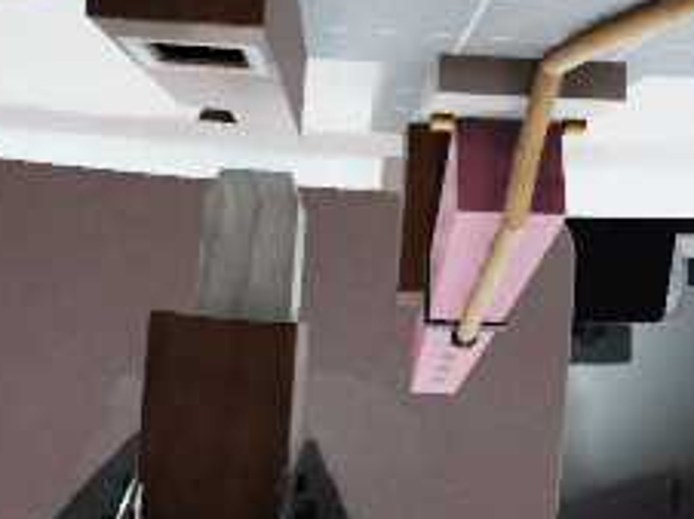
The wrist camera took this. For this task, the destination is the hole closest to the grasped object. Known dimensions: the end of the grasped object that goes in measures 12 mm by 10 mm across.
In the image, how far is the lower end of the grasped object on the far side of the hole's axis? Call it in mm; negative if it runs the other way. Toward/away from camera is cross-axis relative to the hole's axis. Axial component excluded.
-2
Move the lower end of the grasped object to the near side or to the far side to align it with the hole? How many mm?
far side, 2 mm
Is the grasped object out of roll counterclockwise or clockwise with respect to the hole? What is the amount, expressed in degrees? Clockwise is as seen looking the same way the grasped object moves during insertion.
counterclockwise, 2°
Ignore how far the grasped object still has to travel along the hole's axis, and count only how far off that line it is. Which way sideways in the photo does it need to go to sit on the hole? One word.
left
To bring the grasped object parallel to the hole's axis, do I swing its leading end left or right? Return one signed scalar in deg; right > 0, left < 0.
0
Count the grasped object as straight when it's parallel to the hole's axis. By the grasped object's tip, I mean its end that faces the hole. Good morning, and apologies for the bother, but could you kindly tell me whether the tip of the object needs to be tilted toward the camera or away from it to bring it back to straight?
Toward
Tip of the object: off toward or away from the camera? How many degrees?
Away, 4°
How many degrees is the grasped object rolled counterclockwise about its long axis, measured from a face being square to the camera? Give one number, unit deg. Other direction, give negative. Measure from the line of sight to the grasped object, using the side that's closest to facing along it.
6
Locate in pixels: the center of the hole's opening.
(196, 57)
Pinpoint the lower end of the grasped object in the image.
(260, 175)
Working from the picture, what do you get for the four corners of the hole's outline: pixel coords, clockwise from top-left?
(137, 42), (240, 49), (250, 71), (158, 64)
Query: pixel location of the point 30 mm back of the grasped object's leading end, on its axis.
(239, 443)
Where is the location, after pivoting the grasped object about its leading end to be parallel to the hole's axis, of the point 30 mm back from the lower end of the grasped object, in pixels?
(239, 440)
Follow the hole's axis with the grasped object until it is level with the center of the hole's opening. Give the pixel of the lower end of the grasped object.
(269, 60)
